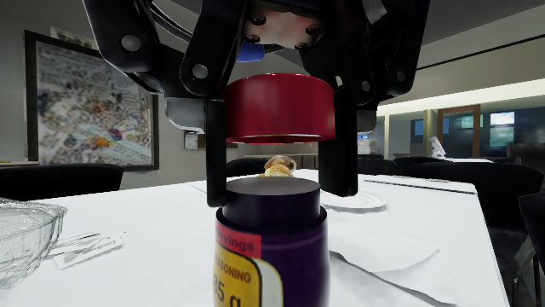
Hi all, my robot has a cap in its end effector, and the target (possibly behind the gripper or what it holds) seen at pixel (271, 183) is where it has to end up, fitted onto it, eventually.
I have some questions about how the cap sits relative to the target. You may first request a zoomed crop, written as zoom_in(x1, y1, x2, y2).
zoom_in(150, 40, 330, 220)
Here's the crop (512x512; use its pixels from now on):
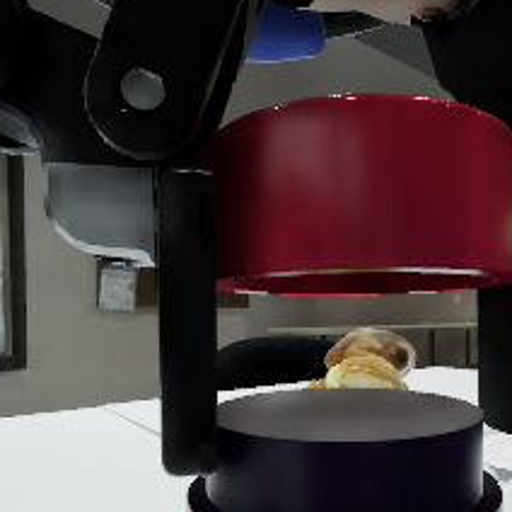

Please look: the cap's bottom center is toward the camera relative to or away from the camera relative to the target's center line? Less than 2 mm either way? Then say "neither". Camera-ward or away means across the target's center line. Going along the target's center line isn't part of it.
away

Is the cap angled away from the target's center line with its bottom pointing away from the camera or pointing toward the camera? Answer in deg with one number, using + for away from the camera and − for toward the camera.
-1
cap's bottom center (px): (362, 285)
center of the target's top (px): (345, 406)
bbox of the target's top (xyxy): [207, 387, 483, 441]
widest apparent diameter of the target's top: 276 px
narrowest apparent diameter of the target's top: 54 px
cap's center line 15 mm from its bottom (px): (360, 194)
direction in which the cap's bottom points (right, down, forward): [0.02, 1.00, -0.01]
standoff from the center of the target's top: 19 mm
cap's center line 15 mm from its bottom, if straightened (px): (362, 193)
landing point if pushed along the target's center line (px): (362, 402)
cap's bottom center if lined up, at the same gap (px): (345, 284)
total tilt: 2 deg
